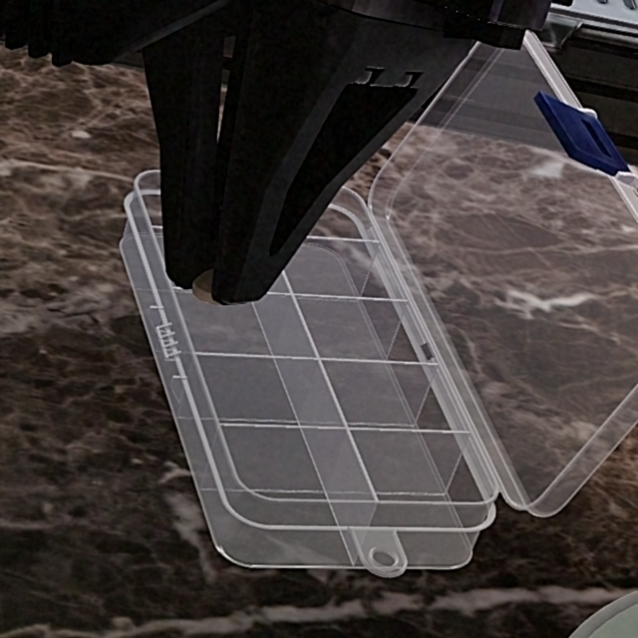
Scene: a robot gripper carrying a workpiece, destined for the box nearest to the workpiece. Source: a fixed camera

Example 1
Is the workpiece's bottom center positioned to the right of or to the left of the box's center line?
left
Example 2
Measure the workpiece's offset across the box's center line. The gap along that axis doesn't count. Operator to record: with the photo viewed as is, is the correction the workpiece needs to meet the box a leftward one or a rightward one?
Rightward
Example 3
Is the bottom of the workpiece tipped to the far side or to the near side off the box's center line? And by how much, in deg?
4° to the near side
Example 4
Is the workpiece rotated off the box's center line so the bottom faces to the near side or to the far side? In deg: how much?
4° to the near side
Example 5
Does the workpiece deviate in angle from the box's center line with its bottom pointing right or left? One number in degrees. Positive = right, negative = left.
8
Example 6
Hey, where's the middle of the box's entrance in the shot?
(244, 322)
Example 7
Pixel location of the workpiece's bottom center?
(216, 297)
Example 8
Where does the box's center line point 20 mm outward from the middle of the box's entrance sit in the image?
(265, 254)
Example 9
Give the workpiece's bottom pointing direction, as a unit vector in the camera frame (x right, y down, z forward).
[-0.13, 0.85, 0.51]
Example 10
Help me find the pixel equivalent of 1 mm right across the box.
4.2
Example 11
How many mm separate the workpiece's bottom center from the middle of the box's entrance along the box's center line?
5 mm
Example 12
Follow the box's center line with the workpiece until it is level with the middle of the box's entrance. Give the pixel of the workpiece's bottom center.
(211, 313)
